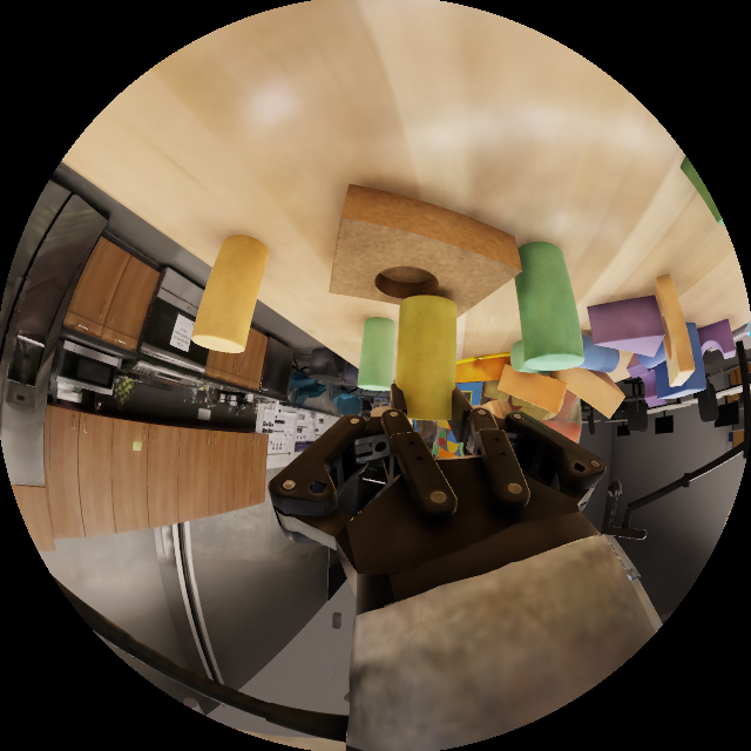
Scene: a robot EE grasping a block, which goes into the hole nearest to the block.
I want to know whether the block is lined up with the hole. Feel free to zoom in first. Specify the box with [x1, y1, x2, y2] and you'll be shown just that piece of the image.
[310, 210, 540, 440]
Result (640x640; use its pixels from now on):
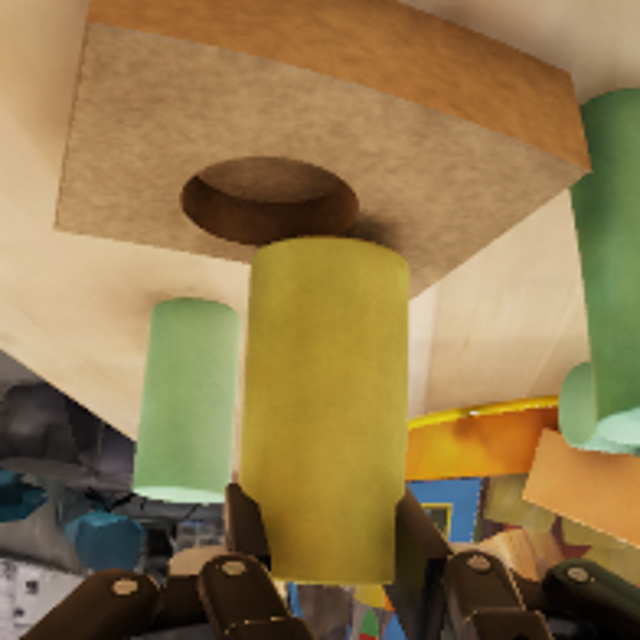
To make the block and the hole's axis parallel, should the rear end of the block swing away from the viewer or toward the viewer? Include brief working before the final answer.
If it were straight, the block would be seen about 63° from end-on
It's seen about 71° from end-on
Its rear end leans 71 - 63 = 8° away from the viewer, so its leading end points toward the viewer
Answer: toward
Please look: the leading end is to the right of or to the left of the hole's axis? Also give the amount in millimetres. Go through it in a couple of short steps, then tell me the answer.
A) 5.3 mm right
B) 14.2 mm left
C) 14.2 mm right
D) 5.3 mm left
Leading end at x=330, y=263, hole at x=269, y=206
Gap along the axis ≈ 4.9 mm
Pushed straight in, it lands at x=330, y=245
Its miss has a component of 61.5 px to the right
Scale that way ≈ 4.32 px/mm
Offset = 61.5 / 4.32 = 14.2 mm
Answer: C
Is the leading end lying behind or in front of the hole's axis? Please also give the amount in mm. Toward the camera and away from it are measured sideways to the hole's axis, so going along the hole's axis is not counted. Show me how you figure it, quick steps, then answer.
Leading end at x=330, y=263, hole at x=269, y=206
Gap along the axis ≈ 4.9 mm
Pushed straight in, it lands at x=330, y=245
Its miss has a component of 36.2 px away from the viewer
Scale that way ≈ 2.12 px/mm
Offset = 36.2 / 2.12 = 17.1 mm
Answer: behind, 17.1 mm
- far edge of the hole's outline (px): x=271, y=248
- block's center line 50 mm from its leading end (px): x=321, y=473
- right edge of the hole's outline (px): x=359, y=210
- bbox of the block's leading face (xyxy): [250, 234, 409, 287]
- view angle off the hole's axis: 59 degrees
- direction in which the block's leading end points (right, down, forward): [0.07, -1.00, 0.06]
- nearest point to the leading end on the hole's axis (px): x=268, y=225
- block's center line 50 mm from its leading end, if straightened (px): x=323, y=469
